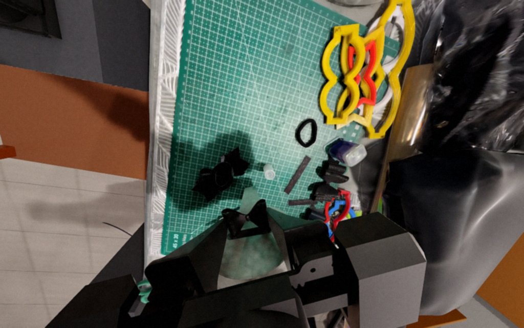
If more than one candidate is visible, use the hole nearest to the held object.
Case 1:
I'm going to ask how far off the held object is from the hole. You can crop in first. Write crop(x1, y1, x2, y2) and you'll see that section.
crop(190, 170, 290, 270)
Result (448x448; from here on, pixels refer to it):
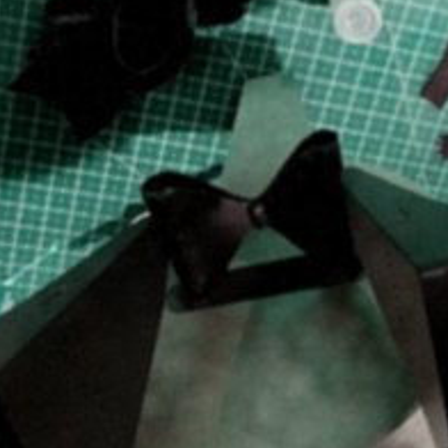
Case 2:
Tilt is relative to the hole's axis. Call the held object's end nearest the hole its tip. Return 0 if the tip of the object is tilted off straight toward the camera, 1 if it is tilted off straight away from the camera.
0
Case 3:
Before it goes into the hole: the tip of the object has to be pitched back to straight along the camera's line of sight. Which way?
Away from the lens
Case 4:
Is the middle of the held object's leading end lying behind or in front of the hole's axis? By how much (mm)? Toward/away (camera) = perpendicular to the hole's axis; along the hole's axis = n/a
0.1 mm in front
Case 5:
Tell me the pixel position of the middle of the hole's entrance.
[272, 278]
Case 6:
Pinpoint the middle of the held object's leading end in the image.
[270, 274]
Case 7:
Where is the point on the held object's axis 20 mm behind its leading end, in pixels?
[253, 208]
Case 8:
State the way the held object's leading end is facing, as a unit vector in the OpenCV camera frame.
[0.20, 0.93, 0.30]
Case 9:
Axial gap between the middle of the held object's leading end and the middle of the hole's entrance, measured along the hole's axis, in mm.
1.5 mm
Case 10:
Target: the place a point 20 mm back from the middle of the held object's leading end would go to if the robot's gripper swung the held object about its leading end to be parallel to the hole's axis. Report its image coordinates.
[255, 210]
